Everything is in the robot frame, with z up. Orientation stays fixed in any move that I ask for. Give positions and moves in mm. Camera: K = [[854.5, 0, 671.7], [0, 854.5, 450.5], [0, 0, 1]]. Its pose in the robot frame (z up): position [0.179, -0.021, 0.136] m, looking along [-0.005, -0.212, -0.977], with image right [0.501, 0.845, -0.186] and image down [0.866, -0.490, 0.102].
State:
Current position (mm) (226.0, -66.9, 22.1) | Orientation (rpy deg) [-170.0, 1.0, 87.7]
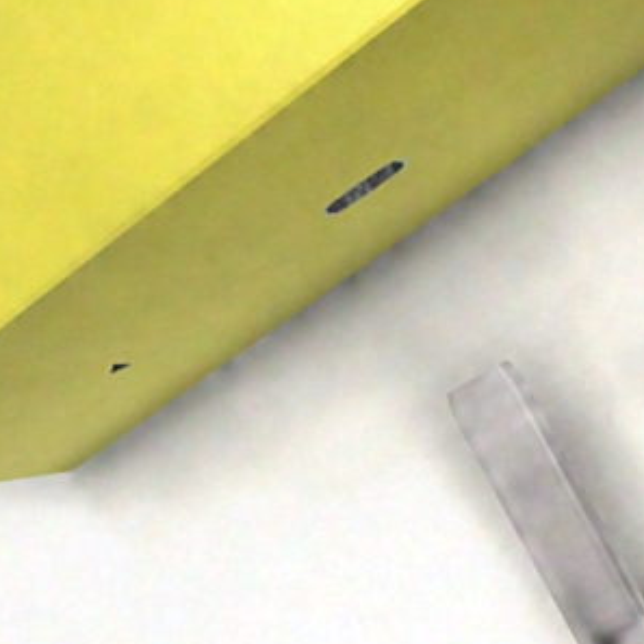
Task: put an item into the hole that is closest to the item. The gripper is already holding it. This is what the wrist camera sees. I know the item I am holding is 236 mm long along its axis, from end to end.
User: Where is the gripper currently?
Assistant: (226.0, -66.9, 22.1)
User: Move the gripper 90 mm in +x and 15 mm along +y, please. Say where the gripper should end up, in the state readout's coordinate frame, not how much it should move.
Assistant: (316.0, -51.9, 22.1)
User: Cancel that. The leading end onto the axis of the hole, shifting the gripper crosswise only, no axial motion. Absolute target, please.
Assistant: (226.0, -68.3, 19.3)
